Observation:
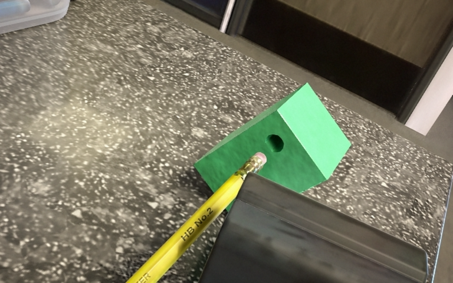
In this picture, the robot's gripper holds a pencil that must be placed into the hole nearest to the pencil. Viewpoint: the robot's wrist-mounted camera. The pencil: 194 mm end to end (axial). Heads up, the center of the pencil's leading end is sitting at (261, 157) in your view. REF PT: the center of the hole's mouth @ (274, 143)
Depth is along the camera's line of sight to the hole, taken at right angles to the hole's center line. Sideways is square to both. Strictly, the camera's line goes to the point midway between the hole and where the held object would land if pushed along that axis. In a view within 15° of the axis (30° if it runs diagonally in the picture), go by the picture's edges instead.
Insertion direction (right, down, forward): [0.46, -0.40, 0.79]
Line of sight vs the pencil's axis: 45°
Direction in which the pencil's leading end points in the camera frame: [0.54, -0.49, 0.68]
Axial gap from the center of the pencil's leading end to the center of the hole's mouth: 16.4 mm
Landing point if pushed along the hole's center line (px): (275, 143)
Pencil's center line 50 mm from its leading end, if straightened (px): (207, 212)
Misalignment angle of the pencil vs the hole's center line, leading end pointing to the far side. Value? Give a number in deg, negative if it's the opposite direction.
-9
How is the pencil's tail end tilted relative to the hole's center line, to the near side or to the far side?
Far side
